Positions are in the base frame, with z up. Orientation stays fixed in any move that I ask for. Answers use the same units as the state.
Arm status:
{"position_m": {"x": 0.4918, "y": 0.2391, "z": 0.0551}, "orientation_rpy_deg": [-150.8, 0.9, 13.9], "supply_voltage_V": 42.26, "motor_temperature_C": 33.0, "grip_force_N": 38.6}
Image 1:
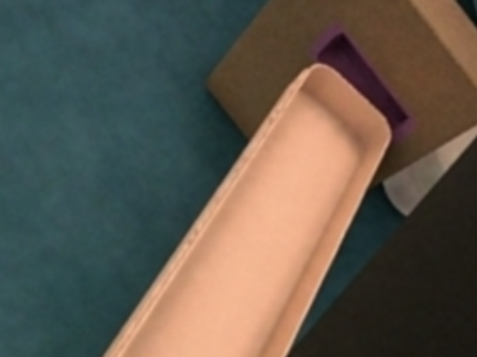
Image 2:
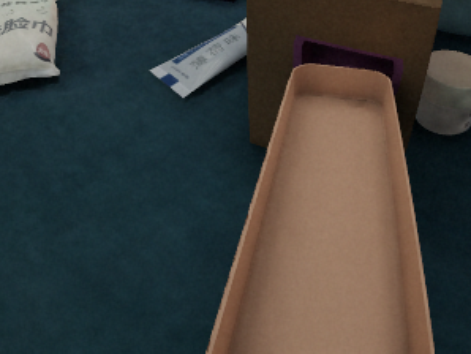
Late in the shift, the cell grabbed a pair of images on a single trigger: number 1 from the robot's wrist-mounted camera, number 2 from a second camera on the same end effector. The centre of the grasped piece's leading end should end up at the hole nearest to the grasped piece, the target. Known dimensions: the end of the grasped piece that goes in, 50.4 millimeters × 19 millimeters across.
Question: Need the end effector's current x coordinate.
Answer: 0.4918

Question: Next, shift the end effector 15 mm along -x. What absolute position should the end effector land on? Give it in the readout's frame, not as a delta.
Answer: {"x": 0.4768, "y": 0.2391, "z": 0.0551}
